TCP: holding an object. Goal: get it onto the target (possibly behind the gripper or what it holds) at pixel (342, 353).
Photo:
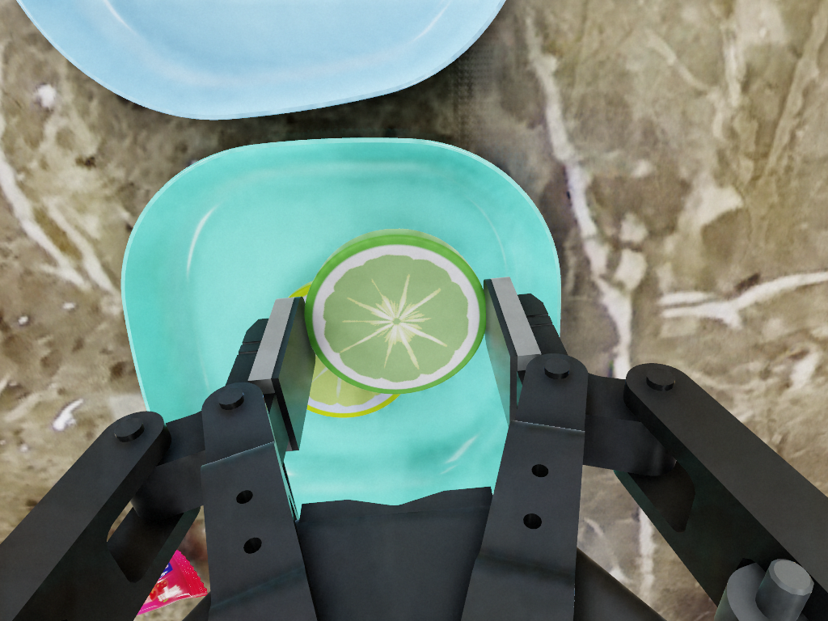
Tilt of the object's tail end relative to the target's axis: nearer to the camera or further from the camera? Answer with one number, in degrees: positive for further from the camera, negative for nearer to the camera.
8.0
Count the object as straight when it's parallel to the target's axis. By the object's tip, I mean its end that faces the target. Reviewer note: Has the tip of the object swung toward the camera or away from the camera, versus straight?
The tip has swung 8.0° toward the camera.
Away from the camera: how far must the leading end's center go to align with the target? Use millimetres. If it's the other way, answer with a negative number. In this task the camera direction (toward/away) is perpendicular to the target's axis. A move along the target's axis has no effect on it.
26
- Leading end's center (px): (395, 307)
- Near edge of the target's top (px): (345, 279)
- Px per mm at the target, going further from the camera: 2.7
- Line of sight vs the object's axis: 29.0°
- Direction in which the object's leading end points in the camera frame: [-0.05, -0.49, 0.87]
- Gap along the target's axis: 21 mm
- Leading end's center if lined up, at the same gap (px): (338, 383)
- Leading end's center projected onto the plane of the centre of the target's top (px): (394, 284)
